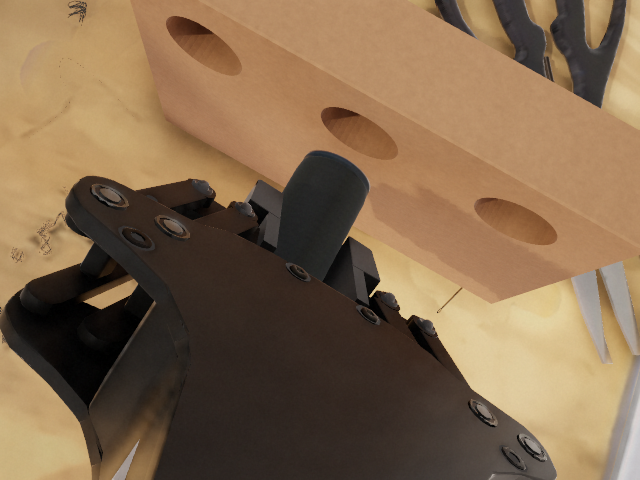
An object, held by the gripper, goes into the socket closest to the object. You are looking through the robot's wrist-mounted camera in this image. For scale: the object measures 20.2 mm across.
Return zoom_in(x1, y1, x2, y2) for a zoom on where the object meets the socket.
zoom_in(220, 40, 490, 310)
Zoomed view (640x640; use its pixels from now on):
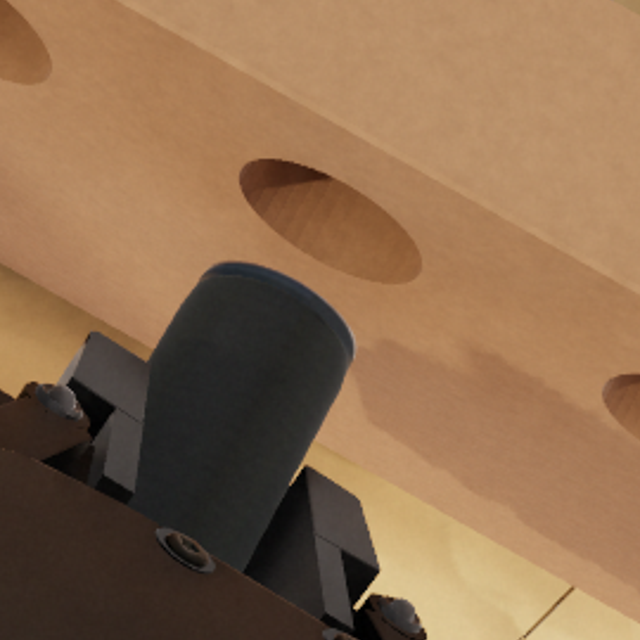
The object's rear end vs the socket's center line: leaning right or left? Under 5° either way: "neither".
neither
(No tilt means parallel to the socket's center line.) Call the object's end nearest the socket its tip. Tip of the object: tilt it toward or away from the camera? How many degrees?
Toward, 8°
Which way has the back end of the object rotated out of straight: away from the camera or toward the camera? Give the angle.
Toward the camera, 8°
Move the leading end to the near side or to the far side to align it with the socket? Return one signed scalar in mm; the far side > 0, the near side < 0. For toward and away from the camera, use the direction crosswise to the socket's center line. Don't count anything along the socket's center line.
-2
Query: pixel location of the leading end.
(278, 315)
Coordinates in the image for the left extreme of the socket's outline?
(239, 171)
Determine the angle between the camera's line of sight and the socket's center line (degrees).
68
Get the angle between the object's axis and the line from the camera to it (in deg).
64
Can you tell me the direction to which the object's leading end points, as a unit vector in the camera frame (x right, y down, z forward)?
[0.45, -0.82, 0.36]
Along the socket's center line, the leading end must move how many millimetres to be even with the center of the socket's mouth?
12 mm
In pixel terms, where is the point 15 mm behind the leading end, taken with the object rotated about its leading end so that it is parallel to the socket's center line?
(214, 427)
